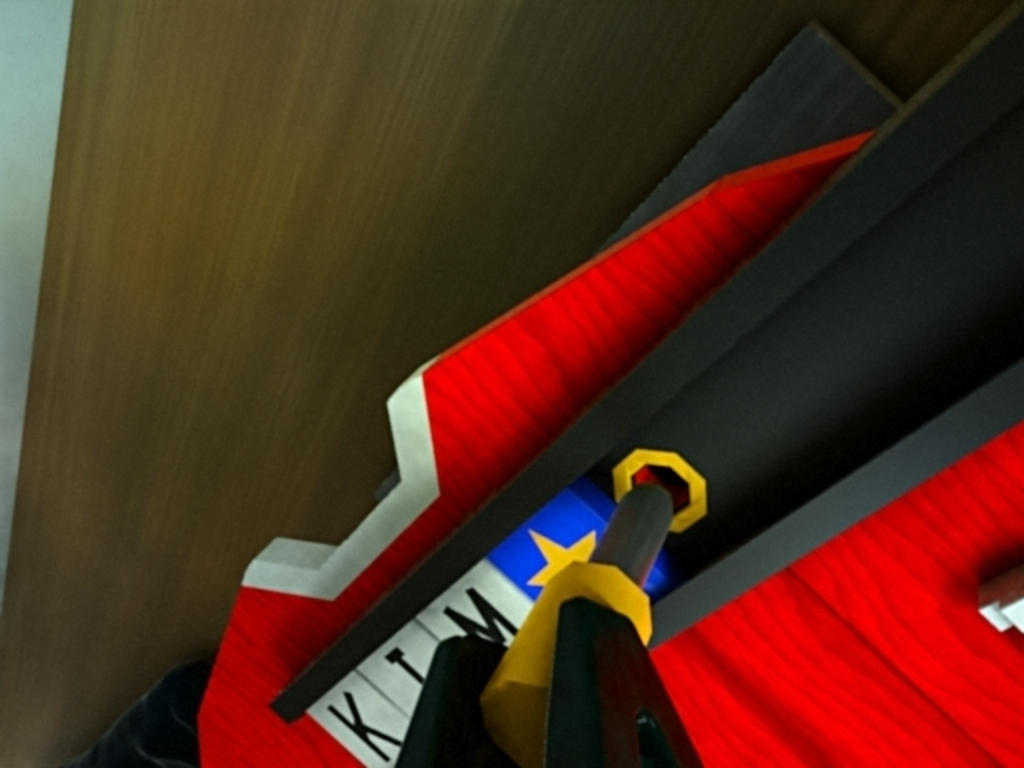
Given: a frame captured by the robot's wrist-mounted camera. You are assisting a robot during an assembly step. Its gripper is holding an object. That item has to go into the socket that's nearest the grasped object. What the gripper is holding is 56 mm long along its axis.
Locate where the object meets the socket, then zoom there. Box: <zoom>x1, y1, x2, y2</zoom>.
<zoom>550, 370, 850, 670</zoom>
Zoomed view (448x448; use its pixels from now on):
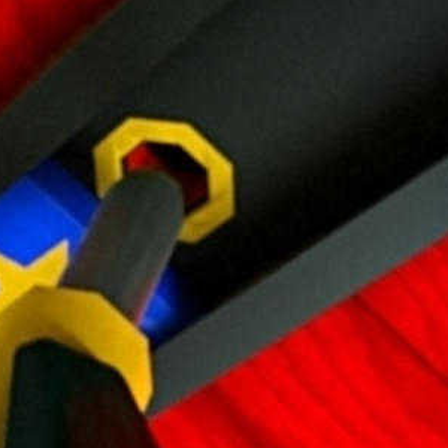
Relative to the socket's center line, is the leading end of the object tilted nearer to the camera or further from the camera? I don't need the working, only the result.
further
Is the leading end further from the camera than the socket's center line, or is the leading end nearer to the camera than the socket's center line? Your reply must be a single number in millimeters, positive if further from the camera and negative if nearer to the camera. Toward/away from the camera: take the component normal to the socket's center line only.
-6.5
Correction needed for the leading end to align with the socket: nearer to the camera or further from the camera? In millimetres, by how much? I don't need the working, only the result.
further, 6.5 mm
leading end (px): [153, 191]
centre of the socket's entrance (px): [163, 181]
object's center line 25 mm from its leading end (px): [89, 320]
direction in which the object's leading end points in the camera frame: [0.39, -0.44, 0.81]
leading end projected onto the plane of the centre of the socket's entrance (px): [177, 142]
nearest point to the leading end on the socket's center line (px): [138, 230]
